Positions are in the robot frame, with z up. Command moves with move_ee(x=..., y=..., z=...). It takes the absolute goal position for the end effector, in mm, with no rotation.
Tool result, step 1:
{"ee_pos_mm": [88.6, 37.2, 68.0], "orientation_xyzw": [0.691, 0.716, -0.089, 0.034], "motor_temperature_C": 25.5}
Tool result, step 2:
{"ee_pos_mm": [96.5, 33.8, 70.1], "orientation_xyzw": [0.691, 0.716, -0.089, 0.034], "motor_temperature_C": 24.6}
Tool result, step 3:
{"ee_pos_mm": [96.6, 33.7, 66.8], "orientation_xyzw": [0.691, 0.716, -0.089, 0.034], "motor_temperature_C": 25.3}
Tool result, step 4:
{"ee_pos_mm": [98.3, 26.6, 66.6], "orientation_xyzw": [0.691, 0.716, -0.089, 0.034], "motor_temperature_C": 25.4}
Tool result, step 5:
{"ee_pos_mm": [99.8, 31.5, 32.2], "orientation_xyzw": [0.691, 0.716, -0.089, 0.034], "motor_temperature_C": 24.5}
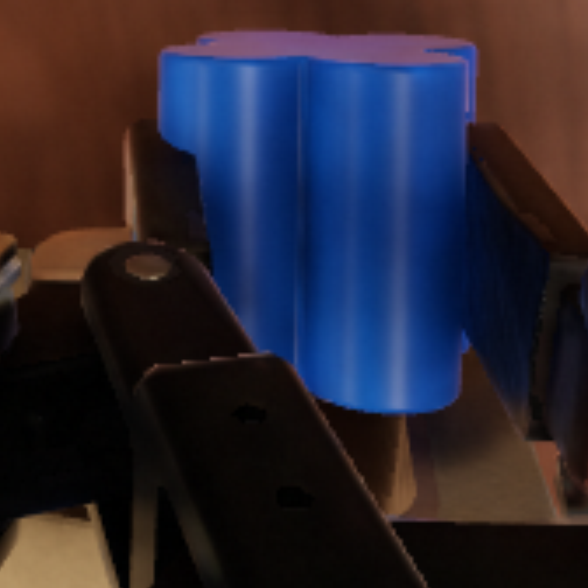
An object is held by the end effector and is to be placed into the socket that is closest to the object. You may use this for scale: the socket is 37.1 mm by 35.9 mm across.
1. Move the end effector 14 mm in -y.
move_ee(x=99.8, y=17.5, z=32.2)

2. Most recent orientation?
[0.691, 0.716, -0.089, 0.034]

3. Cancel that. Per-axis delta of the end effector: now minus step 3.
[3.2, -2.2, -34.6]
